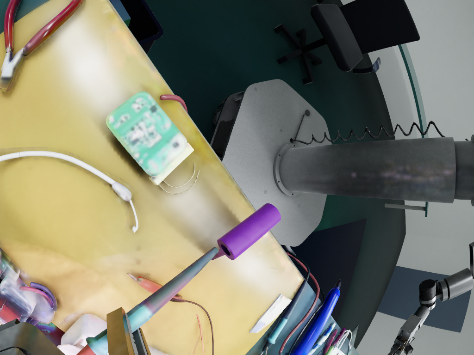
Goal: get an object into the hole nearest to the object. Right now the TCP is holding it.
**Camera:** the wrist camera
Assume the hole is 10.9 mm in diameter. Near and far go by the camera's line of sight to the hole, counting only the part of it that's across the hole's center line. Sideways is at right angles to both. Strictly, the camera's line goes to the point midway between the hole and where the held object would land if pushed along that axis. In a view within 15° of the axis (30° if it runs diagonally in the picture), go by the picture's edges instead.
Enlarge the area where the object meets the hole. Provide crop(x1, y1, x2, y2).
crop(170, 220, 270, 320)
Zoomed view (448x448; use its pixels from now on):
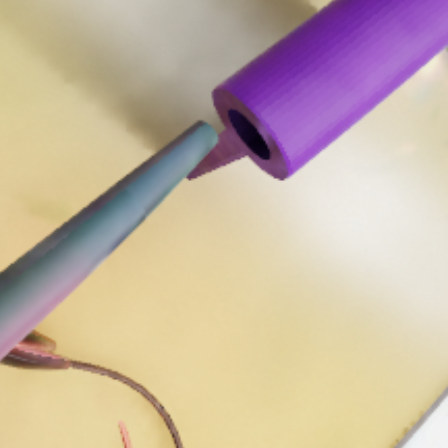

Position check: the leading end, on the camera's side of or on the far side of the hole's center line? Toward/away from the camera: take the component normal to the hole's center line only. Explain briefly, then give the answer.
Leading end at (207, 132), hole at (249, 134)
Gap along the axis ≈ 4.1 mm
Pushed straight in, it lands at (225, 118)
Its miss has a component of 9.1 px away from the camera
Scale that way ≈ 1.62 px/mm
Offset = 9.1 / 1.62 = 5.6 mm
Final answer: far side

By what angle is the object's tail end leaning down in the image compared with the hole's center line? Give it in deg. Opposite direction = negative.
+5

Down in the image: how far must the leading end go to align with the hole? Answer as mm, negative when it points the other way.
+4.7

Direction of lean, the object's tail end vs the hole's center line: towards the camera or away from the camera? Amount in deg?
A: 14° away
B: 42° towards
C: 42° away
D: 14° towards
D

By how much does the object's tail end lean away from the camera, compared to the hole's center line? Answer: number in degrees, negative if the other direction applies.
-14

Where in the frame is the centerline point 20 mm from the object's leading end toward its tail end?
(128, 202)

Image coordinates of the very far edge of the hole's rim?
(241, 139)

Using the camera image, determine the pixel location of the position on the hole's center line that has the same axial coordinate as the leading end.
(230, 148)

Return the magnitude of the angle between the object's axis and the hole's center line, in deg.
15
